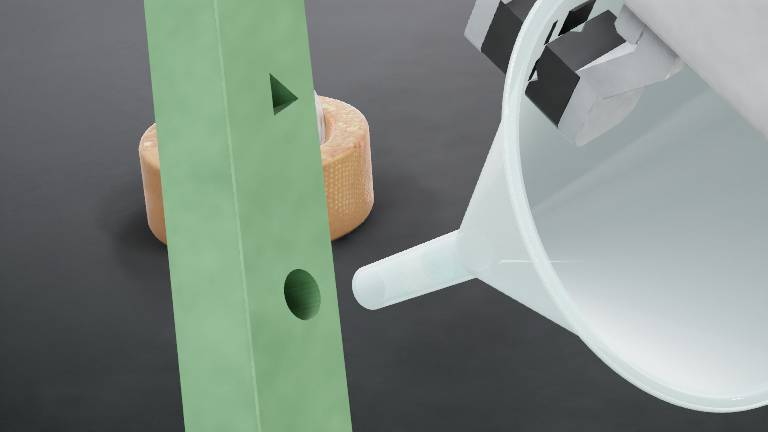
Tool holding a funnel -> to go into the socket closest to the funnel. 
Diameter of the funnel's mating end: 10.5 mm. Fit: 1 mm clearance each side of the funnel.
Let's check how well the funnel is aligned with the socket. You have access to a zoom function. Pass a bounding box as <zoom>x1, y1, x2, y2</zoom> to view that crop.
<zoom>260, 172, 520, 432</zoom>
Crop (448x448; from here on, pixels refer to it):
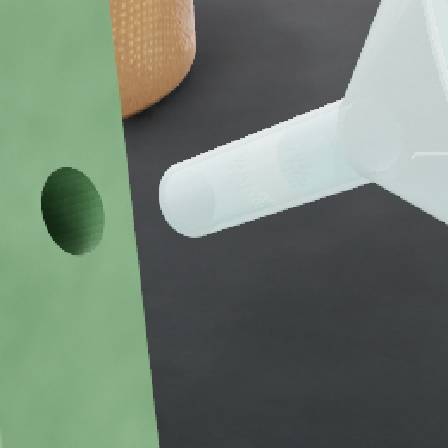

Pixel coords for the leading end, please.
[190, 199]

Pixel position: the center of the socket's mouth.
[73, 211]

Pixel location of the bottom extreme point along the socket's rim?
[85, 255]

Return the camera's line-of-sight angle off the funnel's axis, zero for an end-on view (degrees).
37°

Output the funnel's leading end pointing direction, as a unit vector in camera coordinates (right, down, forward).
[-0.57, 0.23, 0.79]

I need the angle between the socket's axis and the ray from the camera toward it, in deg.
47°

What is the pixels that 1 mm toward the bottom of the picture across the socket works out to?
7.3

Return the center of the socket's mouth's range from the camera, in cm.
50.2 cm

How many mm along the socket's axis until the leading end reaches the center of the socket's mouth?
22 mm

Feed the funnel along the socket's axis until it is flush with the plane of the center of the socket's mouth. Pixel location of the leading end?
[71, 231]

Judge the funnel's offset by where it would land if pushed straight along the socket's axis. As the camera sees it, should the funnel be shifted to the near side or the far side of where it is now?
the far side

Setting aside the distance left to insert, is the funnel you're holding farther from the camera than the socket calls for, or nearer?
Nearer

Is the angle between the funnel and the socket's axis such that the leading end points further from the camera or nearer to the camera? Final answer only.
further

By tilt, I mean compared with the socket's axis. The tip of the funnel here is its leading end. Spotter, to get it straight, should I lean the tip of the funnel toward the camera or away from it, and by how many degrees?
Toward the camera, 13°

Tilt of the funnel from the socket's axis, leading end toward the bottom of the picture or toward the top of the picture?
down

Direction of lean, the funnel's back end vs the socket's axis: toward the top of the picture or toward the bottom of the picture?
up

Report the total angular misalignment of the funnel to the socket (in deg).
13°
